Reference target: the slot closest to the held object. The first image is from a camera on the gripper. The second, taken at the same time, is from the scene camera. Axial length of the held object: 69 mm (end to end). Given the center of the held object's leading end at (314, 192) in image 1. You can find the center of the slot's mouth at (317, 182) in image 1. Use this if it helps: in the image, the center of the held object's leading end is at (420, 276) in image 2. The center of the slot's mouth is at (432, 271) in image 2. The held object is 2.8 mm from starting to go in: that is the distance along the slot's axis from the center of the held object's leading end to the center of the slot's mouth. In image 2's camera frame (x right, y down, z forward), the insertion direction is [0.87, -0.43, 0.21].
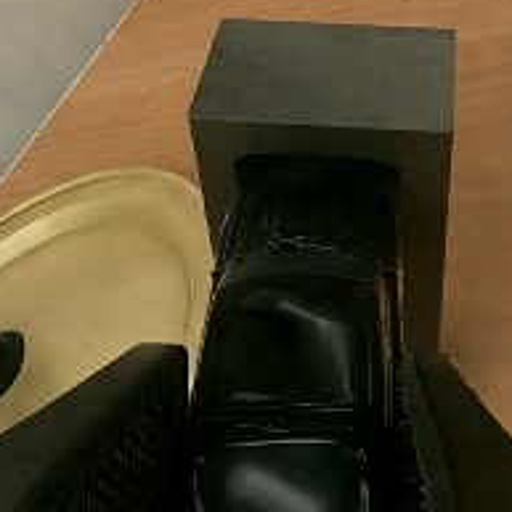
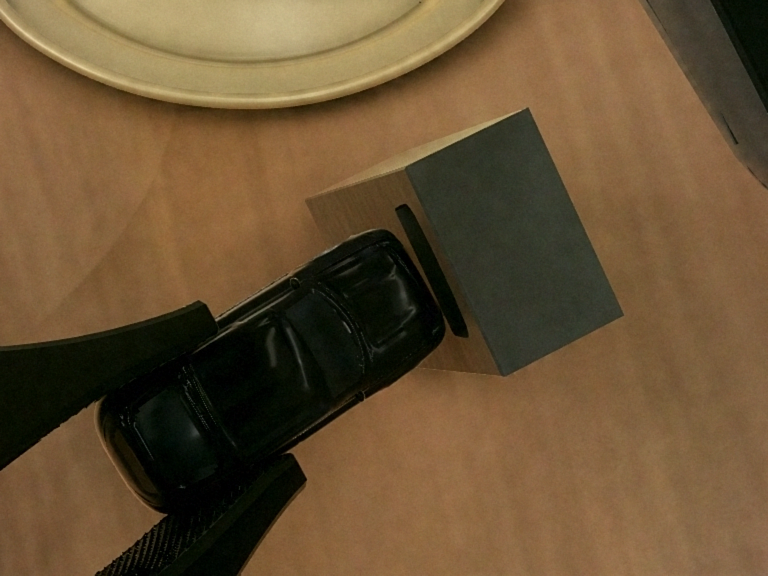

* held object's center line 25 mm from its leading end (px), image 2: (313, 344)
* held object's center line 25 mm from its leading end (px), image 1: (305, 312)
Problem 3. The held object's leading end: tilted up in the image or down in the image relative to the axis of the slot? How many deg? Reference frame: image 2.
5.4° up
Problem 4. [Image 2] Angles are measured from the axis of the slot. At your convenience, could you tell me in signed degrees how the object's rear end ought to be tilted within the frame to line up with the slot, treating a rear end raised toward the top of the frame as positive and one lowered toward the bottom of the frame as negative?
+5.4°
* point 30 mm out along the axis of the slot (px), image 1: (290, 335)
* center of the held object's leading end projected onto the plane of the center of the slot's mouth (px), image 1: (316, 180)
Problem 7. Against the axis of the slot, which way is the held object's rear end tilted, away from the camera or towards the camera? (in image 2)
towards
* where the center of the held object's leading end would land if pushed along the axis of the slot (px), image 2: (433, 270)
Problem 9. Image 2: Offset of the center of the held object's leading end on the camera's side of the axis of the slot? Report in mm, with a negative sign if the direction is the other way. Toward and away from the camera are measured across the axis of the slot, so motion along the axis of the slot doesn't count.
0
